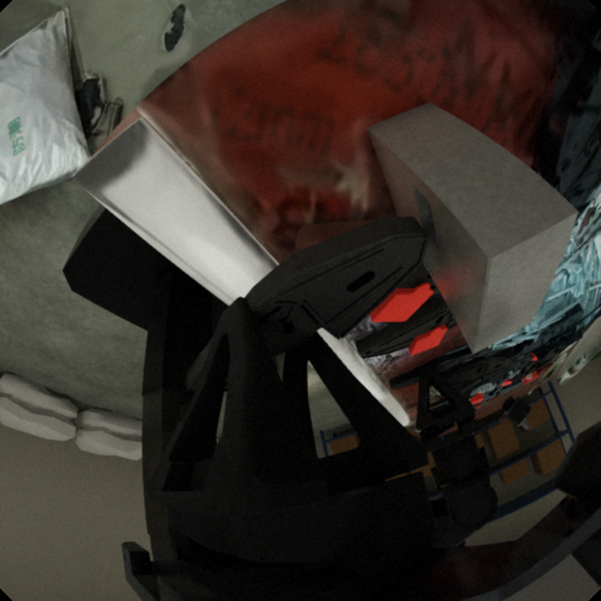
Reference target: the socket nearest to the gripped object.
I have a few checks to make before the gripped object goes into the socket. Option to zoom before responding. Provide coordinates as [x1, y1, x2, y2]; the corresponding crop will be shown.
[230, 120, 520, 410]
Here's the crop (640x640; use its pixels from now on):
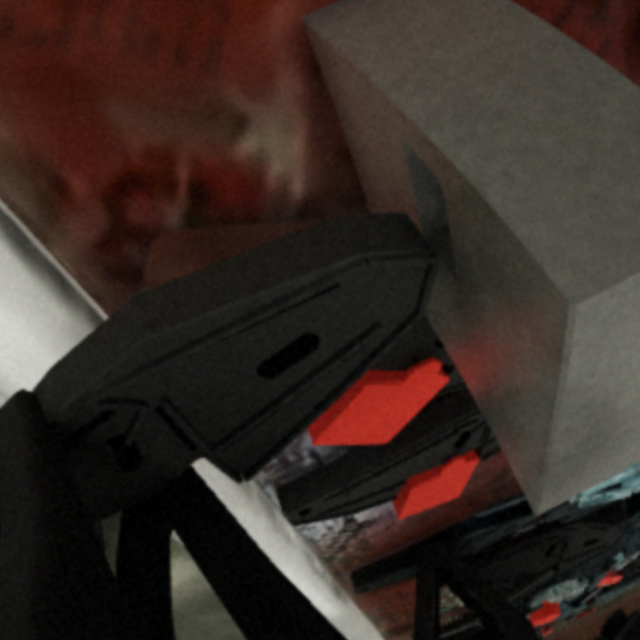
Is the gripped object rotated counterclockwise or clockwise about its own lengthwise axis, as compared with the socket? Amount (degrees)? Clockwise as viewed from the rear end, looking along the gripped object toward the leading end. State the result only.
counterclockwise, 2 degrees
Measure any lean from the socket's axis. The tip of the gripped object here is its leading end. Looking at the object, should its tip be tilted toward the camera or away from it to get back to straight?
away
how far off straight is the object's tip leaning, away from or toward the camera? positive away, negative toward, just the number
-10°
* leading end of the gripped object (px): (423, 235)
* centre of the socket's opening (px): (431, 212)
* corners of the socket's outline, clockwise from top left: (400, 136), (441, 181), (457, 283), (423, 236)
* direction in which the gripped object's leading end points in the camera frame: [0.72, -0.54, -0.44]
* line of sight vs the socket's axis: 75 degrees
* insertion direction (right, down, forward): [0.87, -0.41, -0.26]
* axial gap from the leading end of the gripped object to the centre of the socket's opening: 3 mm
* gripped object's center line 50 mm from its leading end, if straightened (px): (146, 368)
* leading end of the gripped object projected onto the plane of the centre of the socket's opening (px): (439, 228)
